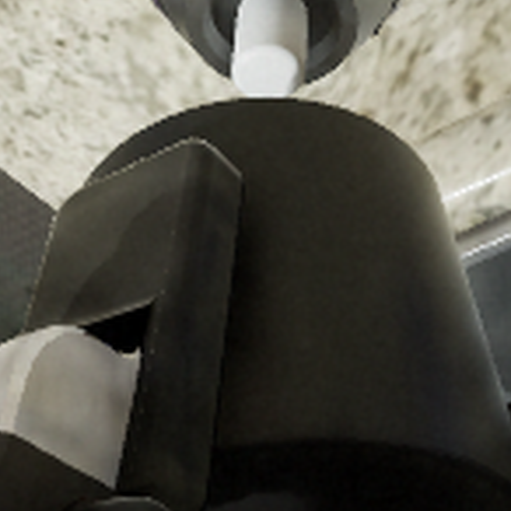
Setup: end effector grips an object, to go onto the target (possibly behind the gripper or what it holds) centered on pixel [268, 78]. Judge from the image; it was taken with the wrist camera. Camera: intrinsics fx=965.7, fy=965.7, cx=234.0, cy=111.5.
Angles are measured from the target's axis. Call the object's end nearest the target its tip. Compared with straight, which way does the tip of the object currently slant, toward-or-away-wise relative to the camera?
Away from the camera

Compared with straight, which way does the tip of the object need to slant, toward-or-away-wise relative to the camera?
Toward the camera

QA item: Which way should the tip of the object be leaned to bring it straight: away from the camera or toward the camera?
The tip should be leaned 5° toward the camera.

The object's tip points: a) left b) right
a
